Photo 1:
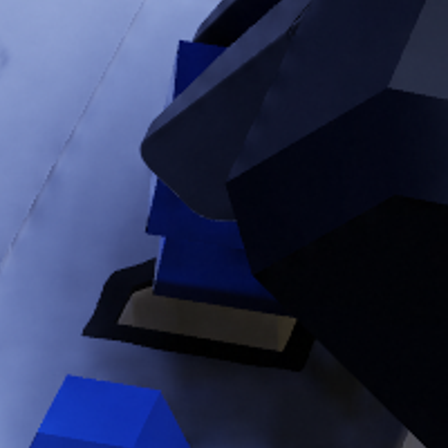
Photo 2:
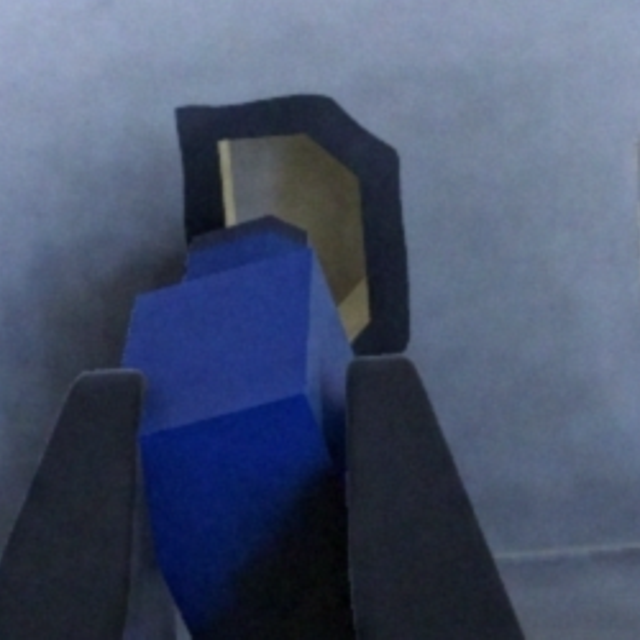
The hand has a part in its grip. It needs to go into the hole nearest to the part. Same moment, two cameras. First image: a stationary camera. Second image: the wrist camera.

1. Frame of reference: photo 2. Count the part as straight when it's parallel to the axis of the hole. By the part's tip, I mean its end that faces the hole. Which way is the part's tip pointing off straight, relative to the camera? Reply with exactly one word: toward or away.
toward

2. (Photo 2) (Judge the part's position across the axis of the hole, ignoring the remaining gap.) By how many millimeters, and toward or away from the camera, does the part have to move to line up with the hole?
2.9 mm toward the camera.
